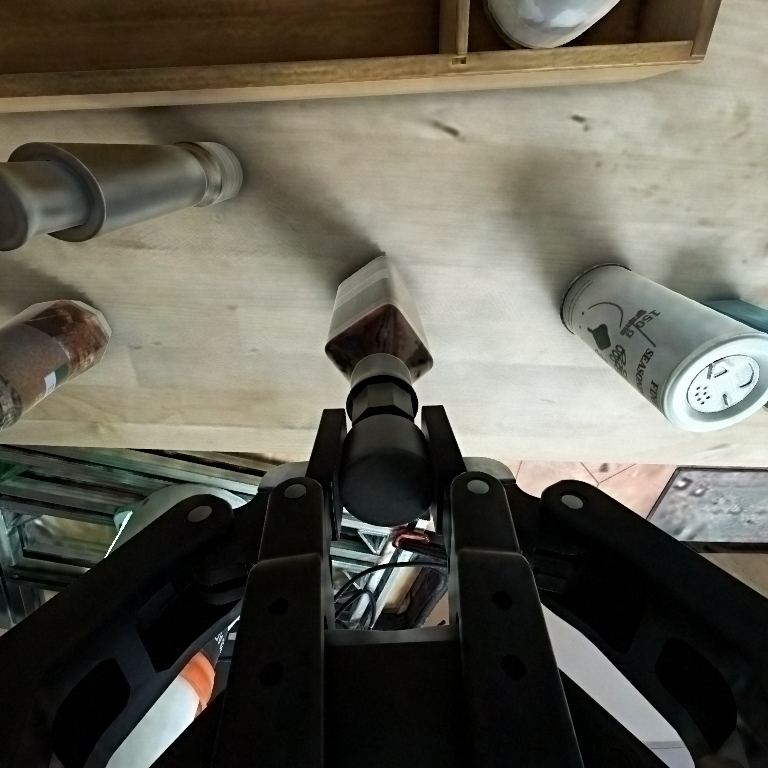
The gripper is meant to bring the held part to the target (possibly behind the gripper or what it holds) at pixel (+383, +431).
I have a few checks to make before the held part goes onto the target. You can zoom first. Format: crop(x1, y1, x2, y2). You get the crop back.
crop(260, 350, 440, 530)
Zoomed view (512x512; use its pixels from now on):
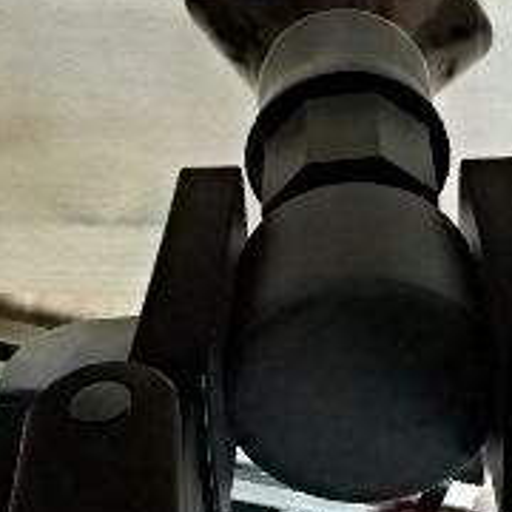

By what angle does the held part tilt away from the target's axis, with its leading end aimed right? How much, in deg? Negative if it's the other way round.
0.4

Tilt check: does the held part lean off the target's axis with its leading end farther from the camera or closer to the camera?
farther

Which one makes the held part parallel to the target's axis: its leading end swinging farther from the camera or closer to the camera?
closer
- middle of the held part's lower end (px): [356, 288]
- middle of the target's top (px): [352, 231]
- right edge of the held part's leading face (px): [479, 282]
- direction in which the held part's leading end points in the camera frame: [-0.02, -0.44, 0.90]
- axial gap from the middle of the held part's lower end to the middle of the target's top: 10.1 mm
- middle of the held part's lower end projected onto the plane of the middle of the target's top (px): [354, 230]
